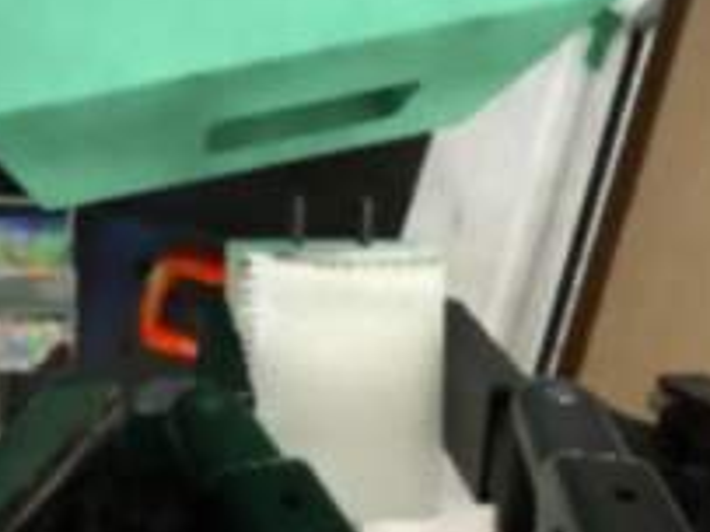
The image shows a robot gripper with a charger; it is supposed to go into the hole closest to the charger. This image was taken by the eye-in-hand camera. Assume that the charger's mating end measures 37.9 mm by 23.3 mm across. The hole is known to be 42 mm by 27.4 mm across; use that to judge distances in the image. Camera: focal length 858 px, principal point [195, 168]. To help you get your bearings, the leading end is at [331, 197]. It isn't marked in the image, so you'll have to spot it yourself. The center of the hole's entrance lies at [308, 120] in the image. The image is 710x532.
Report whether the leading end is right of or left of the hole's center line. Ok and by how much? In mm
0.6 mm right
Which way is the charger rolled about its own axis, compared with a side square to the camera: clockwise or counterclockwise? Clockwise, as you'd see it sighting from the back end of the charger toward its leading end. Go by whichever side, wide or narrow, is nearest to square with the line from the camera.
clockwise
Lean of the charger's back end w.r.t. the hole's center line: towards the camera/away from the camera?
away
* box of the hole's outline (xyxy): [204, 78, 428, 156]
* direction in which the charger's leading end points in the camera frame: [0.01, -1.00, 0.00]
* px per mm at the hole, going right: 5.0
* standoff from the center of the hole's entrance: 17.3 mm
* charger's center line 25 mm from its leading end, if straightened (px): [364, 330]
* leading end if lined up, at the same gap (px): [329, 203]
